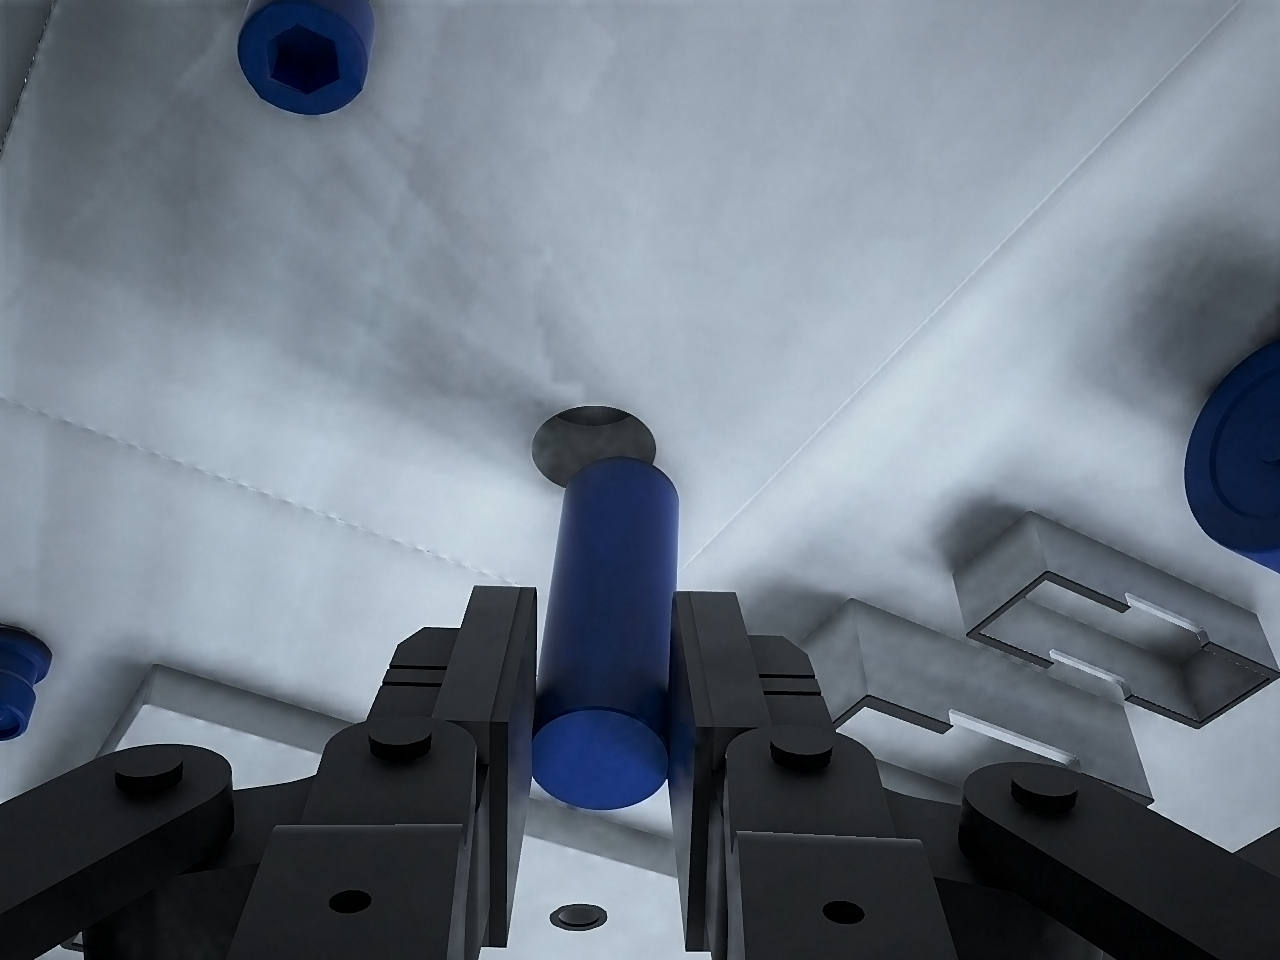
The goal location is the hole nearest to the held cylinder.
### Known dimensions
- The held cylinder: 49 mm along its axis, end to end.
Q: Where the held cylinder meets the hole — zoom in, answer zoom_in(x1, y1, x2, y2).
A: zoom_in(330, 210, 1040, 920)
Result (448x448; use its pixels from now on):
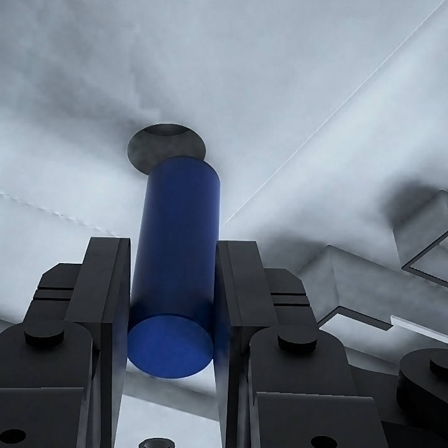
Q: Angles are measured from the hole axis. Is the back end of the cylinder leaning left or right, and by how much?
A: Left, 4°
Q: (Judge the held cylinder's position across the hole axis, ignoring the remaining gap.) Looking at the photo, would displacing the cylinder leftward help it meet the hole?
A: Yes
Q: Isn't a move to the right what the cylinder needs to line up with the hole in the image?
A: No
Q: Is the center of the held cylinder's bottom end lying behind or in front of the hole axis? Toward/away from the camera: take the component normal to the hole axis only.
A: behind
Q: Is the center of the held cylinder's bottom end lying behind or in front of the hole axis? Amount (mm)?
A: behind, 5 mm
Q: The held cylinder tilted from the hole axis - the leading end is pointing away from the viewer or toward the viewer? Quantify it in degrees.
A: away, 12°
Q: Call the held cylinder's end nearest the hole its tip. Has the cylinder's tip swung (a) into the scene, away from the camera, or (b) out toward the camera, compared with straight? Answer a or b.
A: a
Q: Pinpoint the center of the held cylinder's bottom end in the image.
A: (183, 184)
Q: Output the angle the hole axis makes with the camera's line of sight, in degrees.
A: 45°
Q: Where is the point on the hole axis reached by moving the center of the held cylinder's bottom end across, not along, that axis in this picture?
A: (166, 168)
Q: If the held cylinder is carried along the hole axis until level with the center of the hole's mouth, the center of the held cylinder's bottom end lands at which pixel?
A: (183, 168)
